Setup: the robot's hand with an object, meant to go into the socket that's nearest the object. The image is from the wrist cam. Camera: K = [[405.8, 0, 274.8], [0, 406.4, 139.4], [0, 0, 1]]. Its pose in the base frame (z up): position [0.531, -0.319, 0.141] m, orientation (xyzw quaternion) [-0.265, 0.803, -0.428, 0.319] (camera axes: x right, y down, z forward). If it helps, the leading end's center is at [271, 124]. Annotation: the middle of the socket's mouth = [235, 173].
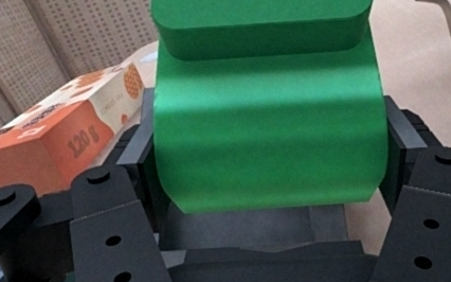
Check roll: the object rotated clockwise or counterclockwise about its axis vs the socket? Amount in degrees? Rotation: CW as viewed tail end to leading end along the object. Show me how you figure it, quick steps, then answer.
Across its leading end, its midline runs from [186, 130] to [356, 119]
Matched to the socket, that would run from [186, 130] to [356, 118]
So it's rolled about 0°
=> 0°

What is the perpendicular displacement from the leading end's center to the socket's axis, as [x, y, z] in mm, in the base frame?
[9.1, 13.8, 2.6]

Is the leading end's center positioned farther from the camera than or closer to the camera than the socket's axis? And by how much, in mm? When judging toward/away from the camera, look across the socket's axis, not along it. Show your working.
Leading end at [271, 124], socket at [235, 173]
Gap along the axis ≈ 36.1 mm
Pushed straight in, it lands at [273, 166]
Its miss has a component of 2.3 px farther from the camera
Scale that way ≈ 2.07 px/mm
Offset = 2.3 / 2.07 = 1.1 mm
=> Farther, 1.1 mm

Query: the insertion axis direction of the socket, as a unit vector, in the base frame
[0.57, -0.23, -0.79]

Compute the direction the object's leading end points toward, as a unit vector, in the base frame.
[0.58, -0.28, -0.76]

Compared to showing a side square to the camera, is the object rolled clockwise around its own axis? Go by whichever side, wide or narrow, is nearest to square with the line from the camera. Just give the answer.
Yes

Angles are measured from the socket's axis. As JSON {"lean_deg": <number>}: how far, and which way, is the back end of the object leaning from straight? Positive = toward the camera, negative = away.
{"lean_deg": 3}

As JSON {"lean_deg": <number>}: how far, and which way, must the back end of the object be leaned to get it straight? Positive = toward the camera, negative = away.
{"lean_deg": -3}

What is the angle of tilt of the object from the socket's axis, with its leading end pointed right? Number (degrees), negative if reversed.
2

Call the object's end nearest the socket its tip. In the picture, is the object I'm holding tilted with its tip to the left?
No

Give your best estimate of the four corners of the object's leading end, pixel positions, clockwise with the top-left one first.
[189, 60], [345, 49], [370, 202], [183, 214]

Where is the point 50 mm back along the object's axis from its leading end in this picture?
[263, 33]

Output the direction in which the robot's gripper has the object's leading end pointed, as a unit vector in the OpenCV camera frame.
[0.03, 0.43, 0.90]

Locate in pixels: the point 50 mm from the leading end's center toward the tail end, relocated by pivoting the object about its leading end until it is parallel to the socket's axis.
[268, 25]
